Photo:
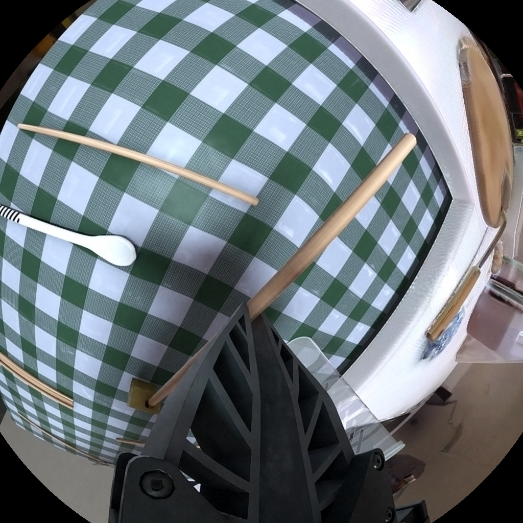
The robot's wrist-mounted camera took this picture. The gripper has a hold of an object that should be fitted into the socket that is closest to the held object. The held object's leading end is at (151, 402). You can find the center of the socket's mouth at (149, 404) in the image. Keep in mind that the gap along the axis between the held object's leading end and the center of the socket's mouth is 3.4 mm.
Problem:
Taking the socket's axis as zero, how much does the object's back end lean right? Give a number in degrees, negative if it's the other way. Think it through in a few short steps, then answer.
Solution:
Leading end at (151, 402)
50 mm back along its center line: (164, 390)
If it were straight, that would be at (162, 402)
The difference has a component of 0.8 px right
At about 1.33 px/mm, that's 0.8 / 1.33 = 0.6 mm
Its back end leans asin(0.6 / 50) = 1° that way, so its leading end points left
=> 1
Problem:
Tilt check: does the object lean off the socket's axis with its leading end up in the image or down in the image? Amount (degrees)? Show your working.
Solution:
Leading end at (151, 402)
50 mm back along its center line: (164, 390)
If it were straight, that would be at (162, 402)
The difference has a component of 12.0 px up in the image
At about 1.27 px/mm, that's 12.0 / 1.27 = 9.4 mm
Its back end leans asin(9.4 / 50) = 11° that way, so its leading end points down in the image
=> 11 deg down
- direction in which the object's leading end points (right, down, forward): [-0.59, 0.68, 0.43]
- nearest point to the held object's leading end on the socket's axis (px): (150, 404)
